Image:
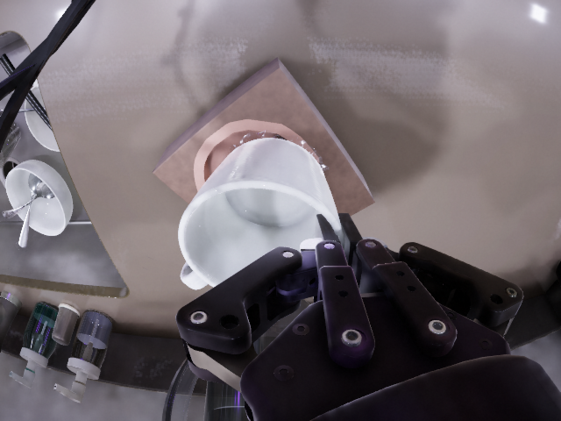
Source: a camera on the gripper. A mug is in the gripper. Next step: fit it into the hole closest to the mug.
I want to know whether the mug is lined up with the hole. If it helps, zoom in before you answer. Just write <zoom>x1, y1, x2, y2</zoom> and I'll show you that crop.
<zoom>160, 50, 410, 300</zoom>
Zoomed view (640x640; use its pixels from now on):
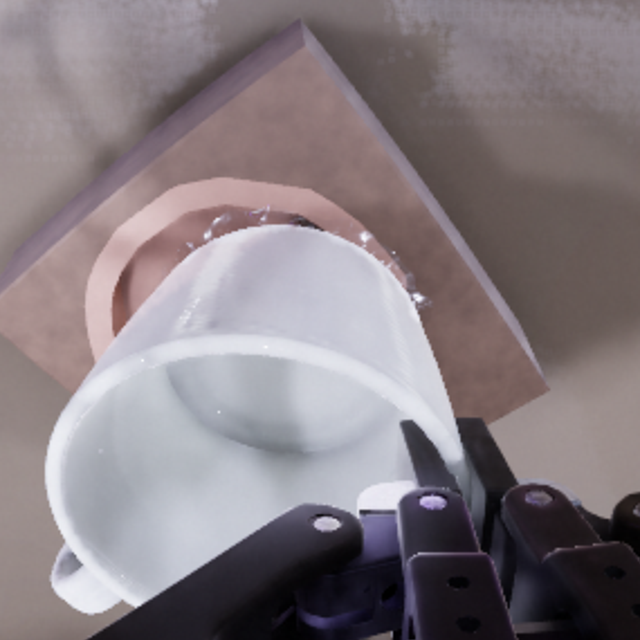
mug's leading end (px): (288, 341)
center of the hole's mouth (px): (245, 331)
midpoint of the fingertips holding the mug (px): (436, 464)
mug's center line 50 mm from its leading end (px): (267, 460)
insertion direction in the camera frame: [-0.04, -0.64, 0.77]
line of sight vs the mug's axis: 32.7°
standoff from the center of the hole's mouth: 13.8 mm
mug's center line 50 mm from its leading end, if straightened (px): (293, 467)
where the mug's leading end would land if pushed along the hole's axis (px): (287, 314)

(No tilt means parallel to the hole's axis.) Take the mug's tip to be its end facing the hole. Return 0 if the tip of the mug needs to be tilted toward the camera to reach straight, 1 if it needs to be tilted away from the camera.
0

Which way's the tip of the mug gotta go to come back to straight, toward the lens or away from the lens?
Toward

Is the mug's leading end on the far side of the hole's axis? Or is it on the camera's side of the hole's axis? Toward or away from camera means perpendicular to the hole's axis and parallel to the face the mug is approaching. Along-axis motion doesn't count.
camera's side

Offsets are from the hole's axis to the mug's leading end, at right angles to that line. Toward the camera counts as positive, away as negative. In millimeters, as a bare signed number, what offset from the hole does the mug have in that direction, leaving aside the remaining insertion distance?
5.9

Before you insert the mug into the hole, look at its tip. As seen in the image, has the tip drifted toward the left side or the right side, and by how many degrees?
The right side, 6.5 degrees
